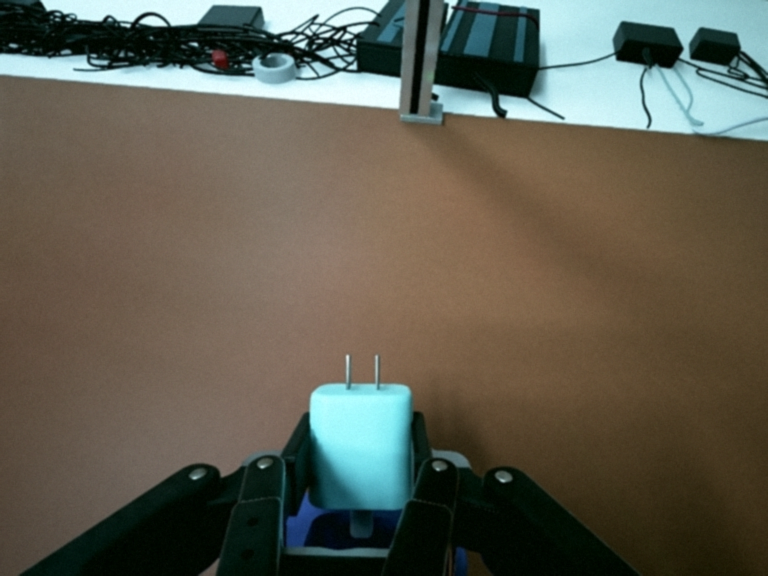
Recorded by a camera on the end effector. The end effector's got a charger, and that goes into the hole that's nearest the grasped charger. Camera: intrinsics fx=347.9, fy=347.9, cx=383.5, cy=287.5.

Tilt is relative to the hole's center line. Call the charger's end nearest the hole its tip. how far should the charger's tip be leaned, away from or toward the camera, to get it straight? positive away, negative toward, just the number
+3°

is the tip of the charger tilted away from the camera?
no

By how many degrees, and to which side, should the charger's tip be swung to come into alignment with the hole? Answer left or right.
5 degrees, left

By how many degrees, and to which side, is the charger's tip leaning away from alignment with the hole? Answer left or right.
5 degrees, right

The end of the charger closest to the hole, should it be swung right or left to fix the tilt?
It should be swung left.
